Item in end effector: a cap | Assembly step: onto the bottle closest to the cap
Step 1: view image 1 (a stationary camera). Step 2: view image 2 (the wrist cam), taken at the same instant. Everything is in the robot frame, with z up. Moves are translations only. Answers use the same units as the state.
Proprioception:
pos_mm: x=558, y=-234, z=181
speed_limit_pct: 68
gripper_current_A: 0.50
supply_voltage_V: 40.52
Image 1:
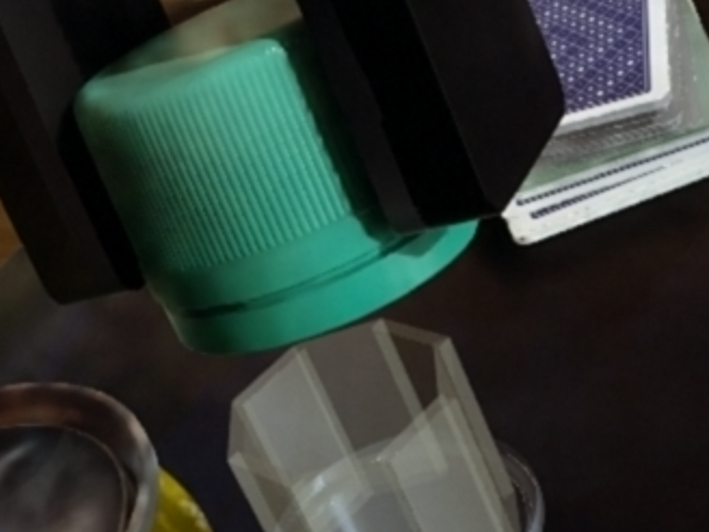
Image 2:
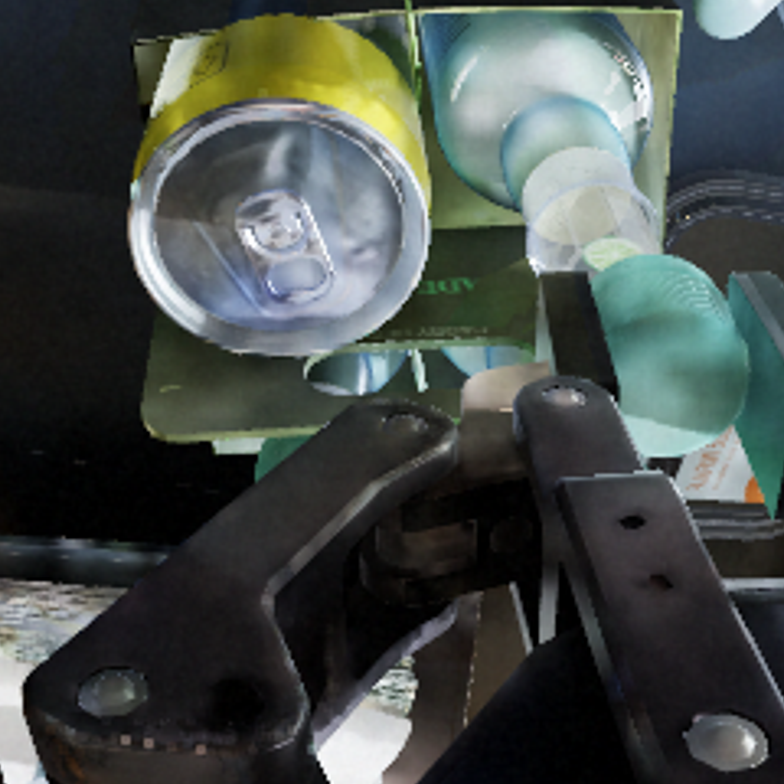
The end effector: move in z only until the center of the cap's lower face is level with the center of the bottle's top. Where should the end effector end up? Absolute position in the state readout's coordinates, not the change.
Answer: x=558, y=-234, z=169
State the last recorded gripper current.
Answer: 0.50 A
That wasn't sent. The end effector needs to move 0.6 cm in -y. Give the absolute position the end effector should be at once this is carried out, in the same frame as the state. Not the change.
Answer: x=558, y=-240, z=181
